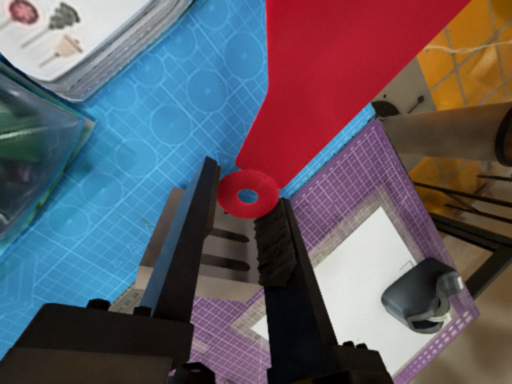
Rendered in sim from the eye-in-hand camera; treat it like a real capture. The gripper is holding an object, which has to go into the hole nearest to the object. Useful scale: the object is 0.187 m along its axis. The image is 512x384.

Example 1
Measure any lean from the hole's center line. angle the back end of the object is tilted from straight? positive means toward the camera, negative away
-3°
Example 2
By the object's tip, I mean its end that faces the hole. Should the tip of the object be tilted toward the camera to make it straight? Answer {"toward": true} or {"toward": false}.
{"toward": false}
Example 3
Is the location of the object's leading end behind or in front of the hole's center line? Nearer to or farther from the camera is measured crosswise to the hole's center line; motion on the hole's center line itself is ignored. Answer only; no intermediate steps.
in front
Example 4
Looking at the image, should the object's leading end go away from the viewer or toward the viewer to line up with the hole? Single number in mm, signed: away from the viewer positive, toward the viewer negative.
2.3
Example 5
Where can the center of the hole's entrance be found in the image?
[224, 234]
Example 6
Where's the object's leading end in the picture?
[236, 216]
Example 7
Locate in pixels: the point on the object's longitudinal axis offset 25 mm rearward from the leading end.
[252, 188]
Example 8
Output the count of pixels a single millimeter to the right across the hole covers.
1.4
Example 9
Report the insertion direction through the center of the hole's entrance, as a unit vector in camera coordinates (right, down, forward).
[-0.43, 0.70, 0.57]
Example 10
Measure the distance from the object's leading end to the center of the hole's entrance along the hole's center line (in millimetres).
23.3
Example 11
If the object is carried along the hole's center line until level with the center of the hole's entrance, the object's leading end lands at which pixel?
[224, 236]
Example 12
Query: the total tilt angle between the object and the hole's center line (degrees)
3
